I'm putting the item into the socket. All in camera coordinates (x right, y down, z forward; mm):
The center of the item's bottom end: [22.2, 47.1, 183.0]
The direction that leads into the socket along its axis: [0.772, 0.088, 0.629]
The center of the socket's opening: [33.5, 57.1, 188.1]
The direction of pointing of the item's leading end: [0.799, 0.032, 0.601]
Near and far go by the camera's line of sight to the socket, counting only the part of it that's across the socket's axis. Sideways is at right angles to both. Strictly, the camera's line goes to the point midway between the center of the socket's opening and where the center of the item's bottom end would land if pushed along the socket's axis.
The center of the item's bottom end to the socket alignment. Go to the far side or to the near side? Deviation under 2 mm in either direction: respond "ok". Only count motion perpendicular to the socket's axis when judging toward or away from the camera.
ok
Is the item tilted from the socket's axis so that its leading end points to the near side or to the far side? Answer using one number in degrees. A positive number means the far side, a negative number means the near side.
-3
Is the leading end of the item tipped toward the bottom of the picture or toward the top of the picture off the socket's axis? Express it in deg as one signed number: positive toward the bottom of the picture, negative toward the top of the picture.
-2
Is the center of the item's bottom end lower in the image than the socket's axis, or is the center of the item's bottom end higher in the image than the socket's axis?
higher
